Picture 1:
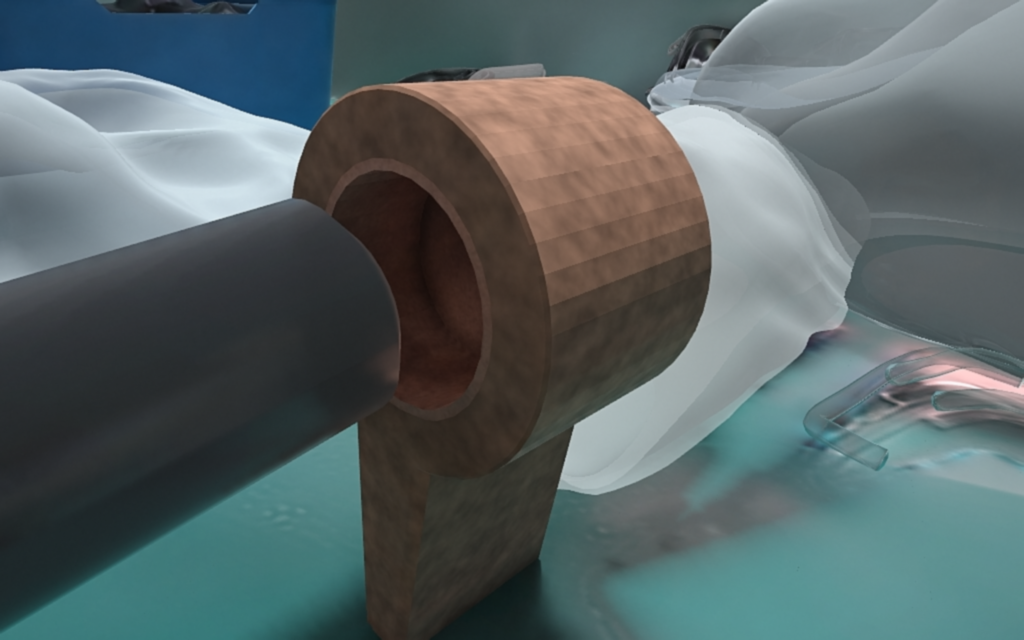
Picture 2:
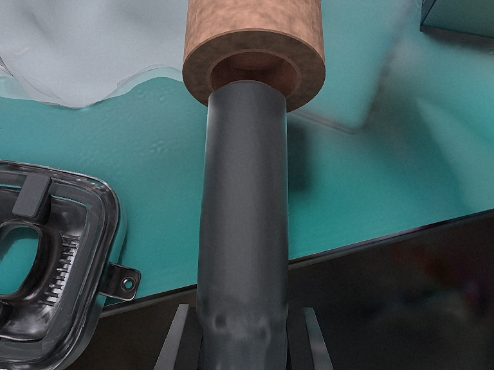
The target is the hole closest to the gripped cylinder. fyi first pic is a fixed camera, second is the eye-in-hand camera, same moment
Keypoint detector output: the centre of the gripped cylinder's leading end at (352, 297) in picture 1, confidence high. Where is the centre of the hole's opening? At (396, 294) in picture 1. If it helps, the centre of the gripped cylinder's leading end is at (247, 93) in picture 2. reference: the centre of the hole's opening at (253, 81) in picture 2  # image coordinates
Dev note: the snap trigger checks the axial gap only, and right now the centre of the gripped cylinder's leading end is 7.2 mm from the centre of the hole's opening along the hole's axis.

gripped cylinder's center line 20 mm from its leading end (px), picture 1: (246, 343)
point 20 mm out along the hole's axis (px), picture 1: (296, 324)
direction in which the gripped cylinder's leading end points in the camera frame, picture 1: [0.69, -0.38, 0.62]
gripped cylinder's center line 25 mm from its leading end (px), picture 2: (246, 141)
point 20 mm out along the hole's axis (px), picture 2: (253, 116)
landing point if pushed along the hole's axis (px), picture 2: (247, 80)
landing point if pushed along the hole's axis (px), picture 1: (386, 288)
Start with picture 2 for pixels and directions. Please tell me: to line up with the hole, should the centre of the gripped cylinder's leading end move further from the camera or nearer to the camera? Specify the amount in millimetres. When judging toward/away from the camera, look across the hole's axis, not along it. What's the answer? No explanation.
further, 0.4 mm
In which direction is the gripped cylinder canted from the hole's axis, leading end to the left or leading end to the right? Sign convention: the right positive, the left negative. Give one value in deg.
0.8
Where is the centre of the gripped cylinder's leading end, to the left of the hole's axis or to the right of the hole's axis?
left
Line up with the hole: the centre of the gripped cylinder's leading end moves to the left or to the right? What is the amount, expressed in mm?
right, 2.9 mm
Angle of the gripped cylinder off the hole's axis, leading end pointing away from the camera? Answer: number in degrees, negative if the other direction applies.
-7.6
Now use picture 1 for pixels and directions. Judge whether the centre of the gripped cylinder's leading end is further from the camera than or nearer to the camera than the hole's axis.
further
